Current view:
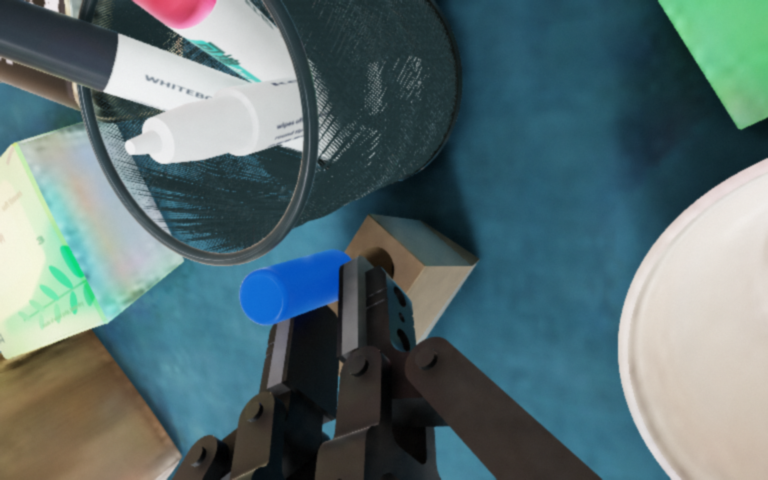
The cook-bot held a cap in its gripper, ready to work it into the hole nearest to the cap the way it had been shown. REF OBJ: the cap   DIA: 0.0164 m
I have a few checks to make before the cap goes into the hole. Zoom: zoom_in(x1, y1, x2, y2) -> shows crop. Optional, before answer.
zoom_in(160, 110, 440, 390)
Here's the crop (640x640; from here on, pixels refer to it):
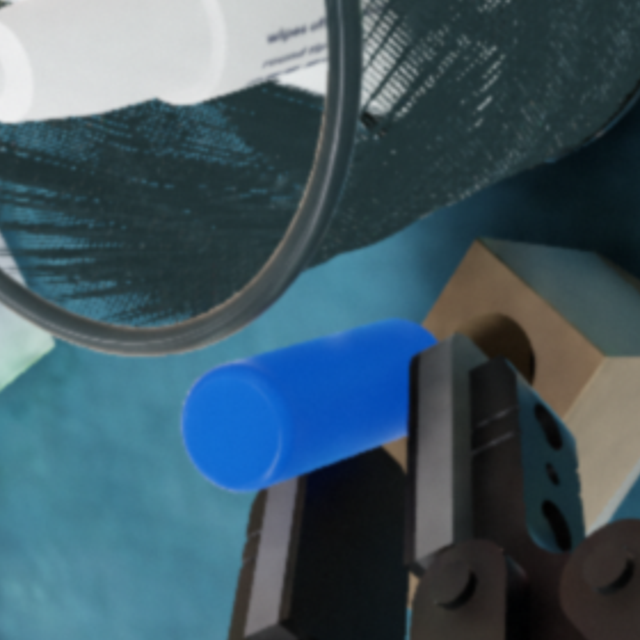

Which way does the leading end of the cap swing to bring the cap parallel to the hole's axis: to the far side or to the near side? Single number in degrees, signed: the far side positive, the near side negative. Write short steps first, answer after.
Leading end at (397, 376)
30 mm back along its center line: (287, 412)
If it were straight, that would be at (241, 379)
The difference has a component of 40.2 px to the near side
At about 6.09 px/mm, that's 40.2 / 6.09 = 6.6 mm
Its rear end leans asin(6.6 / 30) = 13° that way, so its leading end points to the far side
Final answer: -13

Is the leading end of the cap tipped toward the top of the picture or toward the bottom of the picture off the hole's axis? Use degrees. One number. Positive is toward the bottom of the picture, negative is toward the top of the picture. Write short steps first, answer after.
Leading end at (397, 376)
30 mm back along its center line: (287, 412)
If it were straight, that would be at (241, 379)
The difference has a component of 32.5 px toward the bottom of the picture
At about 8.4 px/mm, that's 32.5 / 8.4 = 3.9 mm
Its rear end leans asin(3.9 / 30) = 7° that way, so its leading end points toward the top of the picture
Final answer: -7

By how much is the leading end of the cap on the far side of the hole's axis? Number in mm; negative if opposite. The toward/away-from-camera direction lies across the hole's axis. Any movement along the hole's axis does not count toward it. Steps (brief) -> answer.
Leading end at (397, 376), hole at (489, 366)
Gap along the axis ≈ 26.5 mm
Pushed straight in, it lands at (503, 374)
Its miss has a component of 14.1 px to the near side
Scale that way ≈ 5.24 px/mm
Offset = 14.1 / 5.24 = 2.7 mm
Final answer: -2.7

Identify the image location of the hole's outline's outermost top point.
(488, 311)

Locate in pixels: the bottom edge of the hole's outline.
(489, 421)

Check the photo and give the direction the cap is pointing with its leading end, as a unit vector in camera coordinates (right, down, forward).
[0.35, -0.08, 0.93]

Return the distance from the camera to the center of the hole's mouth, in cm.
20.5 cm

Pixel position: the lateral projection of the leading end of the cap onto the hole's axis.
(382, 367)

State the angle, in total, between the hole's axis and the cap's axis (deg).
15
